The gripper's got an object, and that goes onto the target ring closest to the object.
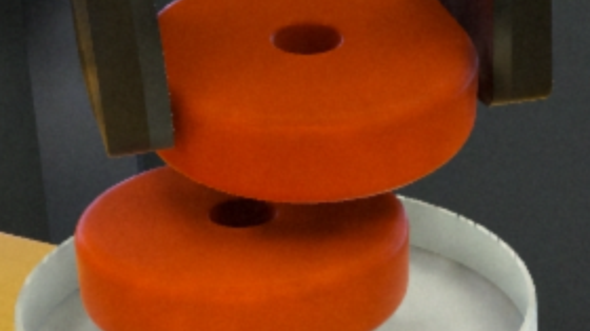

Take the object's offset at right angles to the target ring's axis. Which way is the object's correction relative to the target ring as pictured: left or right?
Left

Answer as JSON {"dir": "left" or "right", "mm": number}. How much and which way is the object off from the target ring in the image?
{"dir": "right", "mm": 7.7}

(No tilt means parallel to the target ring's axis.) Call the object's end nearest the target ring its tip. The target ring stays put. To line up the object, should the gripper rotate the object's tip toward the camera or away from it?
Rotate the tip 9.8° toward the camera.

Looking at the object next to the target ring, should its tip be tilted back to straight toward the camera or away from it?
Its tip should be tilted back toward the camera.

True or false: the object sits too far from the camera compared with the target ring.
True

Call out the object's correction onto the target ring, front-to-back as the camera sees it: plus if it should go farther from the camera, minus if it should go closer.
-5.3 mm
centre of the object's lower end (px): (308, 116)
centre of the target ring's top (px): (242, 211)
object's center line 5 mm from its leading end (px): (307, 77)
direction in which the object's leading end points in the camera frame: [0.00, 0.79, 0.62]
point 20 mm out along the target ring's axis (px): (234, 36)
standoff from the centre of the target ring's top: 9.0 mm
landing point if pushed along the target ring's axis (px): (310, 190)
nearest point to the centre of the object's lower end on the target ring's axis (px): (239, 135)
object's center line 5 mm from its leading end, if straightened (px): (307, 74)
